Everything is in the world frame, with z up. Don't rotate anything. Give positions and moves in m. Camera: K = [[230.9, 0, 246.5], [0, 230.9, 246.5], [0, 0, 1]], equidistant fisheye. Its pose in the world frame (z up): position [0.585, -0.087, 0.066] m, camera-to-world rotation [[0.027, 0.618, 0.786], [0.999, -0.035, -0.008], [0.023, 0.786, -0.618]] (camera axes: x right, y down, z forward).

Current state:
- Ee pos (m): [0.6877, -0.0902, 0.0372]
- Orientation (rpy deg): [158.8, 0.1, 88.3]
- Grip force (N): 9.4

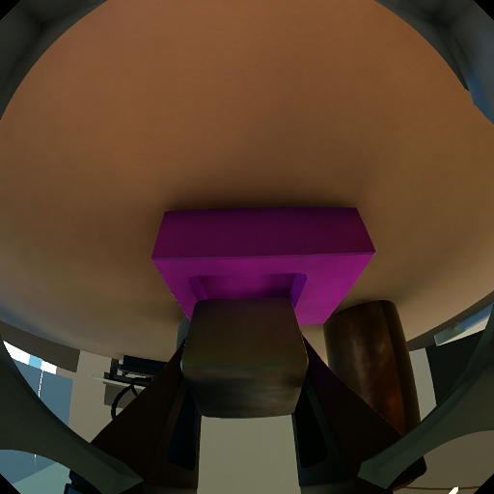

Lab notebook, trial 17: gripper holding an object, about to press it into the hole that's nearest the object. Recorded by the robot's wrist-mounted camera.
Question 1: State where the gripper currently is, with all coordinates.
[0.6877, -0.0902, 0.0372]

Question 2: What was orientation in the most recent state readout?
[158.8, 0.1, 88.3]
